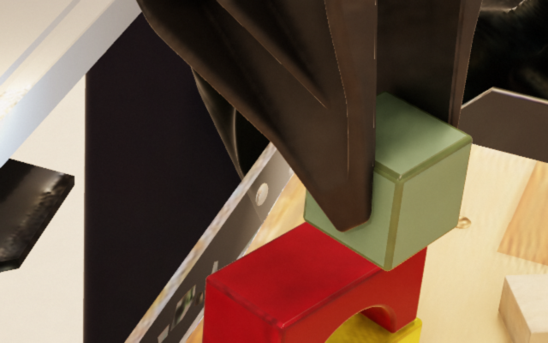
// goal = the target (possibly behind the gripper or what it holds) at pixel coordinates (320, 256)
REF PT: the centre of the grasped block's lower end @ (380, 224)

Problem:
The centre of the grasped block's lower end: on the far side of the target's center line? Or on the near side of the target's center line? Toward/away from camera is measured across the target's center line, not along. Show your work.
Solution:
Leading end at (380, 224), target at (320, 256)
Gap along the axis ≈ 23.1 mm
Pushed straight on, it lands at (370, 295)
Its miss has a component of 32.0 px to the near side
Scale that way ≈ 2.24 px/mm
Offset = 32.0 / 2.24 = 14.3 mm
So: Near side
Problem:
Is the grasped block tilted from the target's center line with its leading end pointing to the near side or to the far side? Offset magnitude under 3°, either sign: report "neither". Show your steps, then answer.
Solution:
If it were straight, the grasped block would be seen about 55° from end-on
It's seen about 54° from end-on
Its top leans 55 - 54 = 1° to the near side, so its leading end points to the far side
So: neither
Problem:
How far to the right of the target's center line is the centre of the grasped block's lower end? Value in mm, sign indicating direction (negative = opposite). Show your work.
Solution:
Leading end at (380, 224), target at (320, 256)
Gap along the axis ≈ 23.1 mm
Pushed straight on, it lands at (370, 295)
Its miss has a component of 54.4 px right
Scale that way ≈ 3.7 px/mm
Offset = 54.4 / 3.7 = 14.7 mm
So: 14.7
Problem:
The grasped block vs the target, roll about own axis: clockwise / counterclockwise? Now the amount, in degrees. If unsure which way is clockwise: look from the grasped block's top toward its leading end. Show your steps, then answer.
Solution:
Across its leading end, its midline runs from (337, 199) to (424, 251)
Matched to the target, that would run from (337, 199) to (424, 251)
So it's rolled about 0°
So: 0°
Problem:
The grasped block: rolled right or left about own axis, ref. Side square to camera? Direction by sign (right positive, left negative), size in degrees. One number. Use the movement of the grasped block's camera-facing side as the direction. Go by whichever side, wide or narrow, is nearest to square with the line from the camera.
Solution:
-35
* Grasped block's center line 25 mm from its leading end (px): (391, 144)
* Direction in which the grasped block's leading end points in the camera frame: [-0.07, 0.82, 0.57]
